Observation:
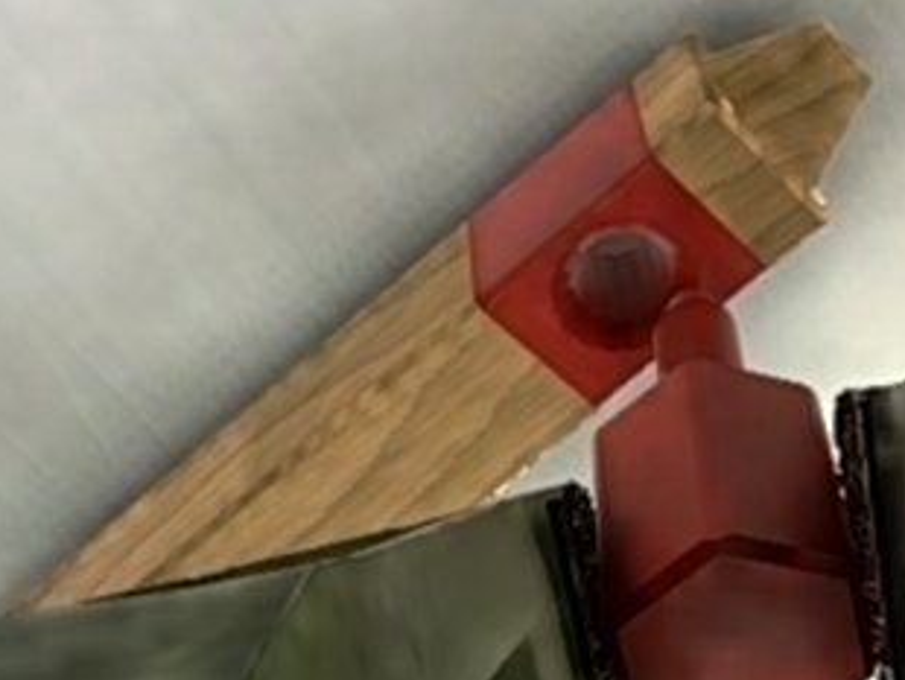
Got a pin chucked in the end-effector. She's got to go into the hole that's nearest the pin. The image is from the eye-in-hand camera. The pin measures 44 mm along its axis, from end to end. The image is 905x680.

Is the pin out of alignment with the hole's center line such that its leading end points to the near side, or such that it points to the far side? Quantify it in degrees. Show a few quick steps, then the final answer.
Leading end at [690, 303]
30 mm back along its center line: [724, 522]
If it were straight, that would be at [748, 514]
The difference has a component of 2.7 px to the far side
At about 11.3 px/mm, that's 2.7 / 11.3 = 0.2 mm
Its back end leans asin(0.2 / 30) = 0° that way
Final answer: 0°
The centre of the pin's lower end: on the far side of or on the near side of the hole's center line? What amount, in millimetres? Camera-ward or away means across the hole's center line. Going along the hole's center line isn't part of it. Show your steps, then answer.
Leading end at [690, 303], hole at [625, 288]
Gap along the axis ≈ 3.3 mm
Pushed straight in, it lands at [685, 284]
Its miss has a component of 10.7 px to the far side
Scale that way ≈ 10.08 px/mm
Offset = 10.7 / 10.08 = 1.1 mm
Final answer: 1.1 mm to the far side
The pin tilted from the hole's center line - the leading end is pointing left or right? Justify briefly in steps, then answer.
Leading end at [690, 303]
30 mm back along its center line: [724, 522]
If it were straight, that would be at [748, 514]
The difference has a component of 26.2 px left
At about 14.17 px/mm, that's 26.2 / 14.17 = 1.8 mm
Its back end leans asin(1.8 / 30) = 3° that way, so its leading end points right
Final answer: right
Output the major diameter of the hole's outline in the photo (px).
136
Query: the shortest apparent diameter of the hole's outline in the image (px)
115
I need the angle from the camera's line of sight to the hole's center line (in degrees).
30
